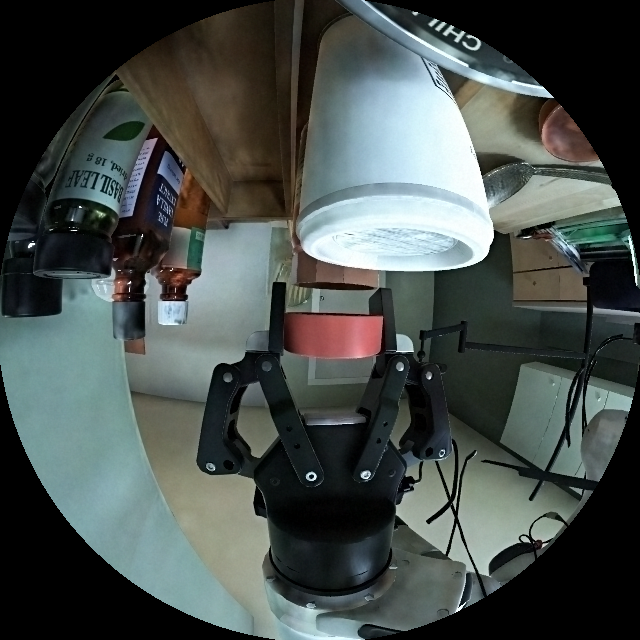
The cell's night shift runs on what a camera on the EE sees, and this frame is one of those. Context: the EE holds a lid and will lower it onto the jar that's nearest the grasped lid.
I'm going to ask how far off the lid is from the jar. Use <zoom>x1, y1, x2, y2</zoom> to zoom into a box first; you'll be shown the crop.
<zoom>260, 250, 420, 410</zoom>
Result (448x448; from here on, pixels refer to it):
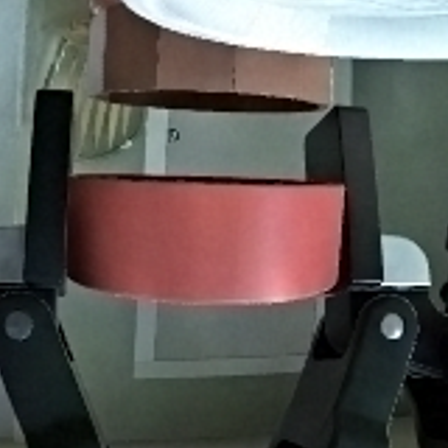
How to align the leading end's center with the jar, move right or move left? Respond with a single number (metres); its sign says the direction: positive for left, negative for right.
-0.0006
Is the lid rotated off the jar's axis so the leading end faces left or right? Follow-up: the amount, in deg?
left, 1°
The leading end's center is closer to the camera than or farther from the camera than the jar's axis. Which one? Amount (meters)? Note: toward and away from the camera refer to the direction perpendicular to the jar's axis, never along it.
Hard to tell from this view: probably between 0.0200 m closer and 0.0080 m farther. I'd look again from closer, or from another side.
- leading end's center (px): (202, 178)
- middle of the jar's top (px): (208, 103)
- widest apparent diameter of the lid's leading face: 285 px
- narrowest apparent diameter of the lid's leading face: 7 px
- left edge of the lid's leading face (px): (63, 174)
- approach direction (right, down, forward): [0.04, -1.00, -0.07]
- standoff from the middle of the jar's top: 0.0155 m
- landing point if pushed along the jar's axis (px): (206, 100)
